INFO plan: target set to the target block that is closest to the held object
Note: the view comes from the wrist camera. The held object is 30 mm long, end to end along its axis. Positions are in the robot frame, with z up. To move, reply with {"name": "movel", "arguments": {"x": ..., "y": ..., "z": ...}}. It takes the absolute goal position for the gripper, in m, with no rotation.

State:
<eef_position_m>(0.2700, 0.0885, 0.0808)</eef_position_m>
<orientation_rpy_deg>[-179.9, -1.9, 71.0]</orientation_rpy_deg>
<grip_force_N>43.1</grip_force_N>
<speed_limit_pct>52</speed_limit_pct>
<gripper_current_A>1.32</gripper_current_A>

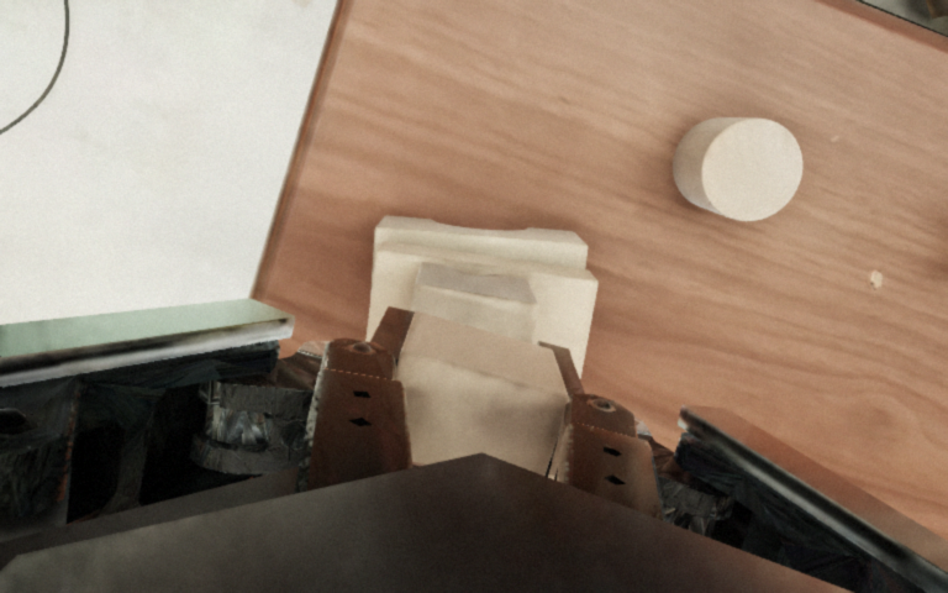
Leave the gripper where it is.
{"name": "movel", "arguments": {"x": 0.2700, "y": 0.0885, "z": 0.0808}}
